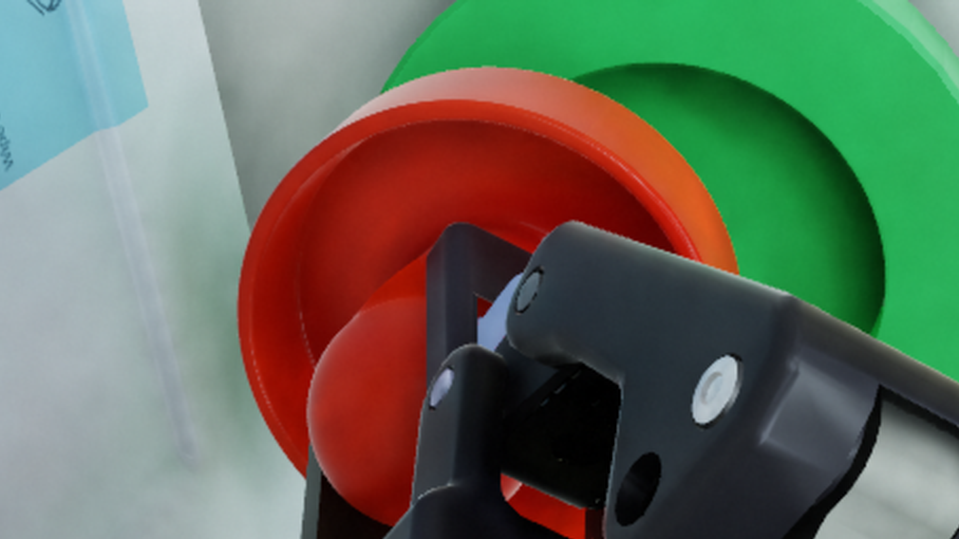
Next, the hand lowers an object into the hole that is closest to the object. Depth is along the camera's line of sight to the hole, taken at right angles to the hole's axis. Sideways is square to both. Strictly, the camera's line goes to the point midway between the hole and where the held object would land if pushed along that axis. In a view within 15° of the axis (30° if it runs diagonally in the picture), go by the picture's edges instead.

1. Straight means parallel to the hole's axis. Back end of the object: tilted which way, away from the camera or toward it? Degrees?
Toward the camera, 4°
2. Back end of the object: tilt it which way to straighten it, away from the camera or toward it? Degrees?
Away from the camera, 4°
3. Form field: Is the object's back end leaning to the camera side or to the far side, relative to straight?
The back end leans 4° to the camera side.
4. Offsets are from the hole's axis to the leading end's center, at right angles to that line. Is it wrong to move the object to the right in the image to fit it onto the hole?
No
